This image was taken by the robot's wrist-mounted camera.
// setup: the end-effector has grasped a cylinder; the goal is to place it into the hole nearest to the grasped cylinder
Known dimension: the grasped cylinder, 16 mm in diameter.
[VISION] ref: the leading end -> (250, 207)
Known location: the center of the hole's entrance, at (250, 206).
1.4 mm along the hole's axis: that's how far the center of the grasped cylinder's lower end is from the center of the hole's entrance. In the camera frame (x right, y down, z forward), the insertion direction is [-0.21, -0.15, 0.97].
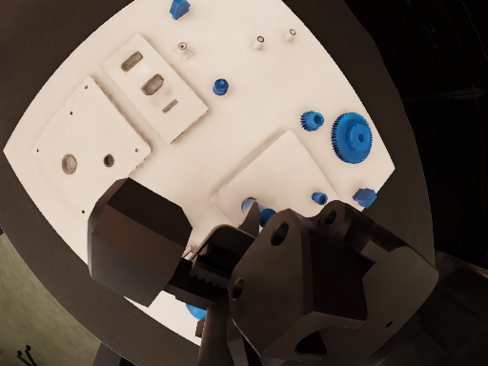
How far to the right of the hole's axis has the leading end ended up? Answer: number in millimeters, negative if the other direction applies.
0

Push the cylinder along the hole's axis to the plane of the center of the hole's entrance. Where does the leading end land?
(250, 206)

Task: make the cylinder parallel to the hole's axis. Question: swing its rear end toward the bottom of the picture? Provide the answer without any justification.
yes

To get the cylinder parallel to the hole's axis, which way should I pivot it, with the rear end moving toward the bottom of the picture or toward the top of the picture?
down

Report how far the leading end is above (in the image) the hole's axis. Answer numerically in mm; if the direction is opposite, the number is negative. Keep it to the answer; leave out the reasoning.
-1

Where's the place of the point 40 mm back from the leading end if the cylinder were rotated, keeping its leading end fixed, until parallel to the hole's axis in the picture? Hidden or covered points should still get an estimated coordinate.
(262, 220)

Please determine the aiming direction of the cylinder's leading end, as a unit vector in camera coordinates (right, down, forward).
[-0.24, -0.07, 0.97]

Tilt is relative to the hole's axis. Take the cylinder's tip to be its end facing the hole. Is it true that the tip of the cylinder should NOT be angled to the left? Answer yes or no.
yes
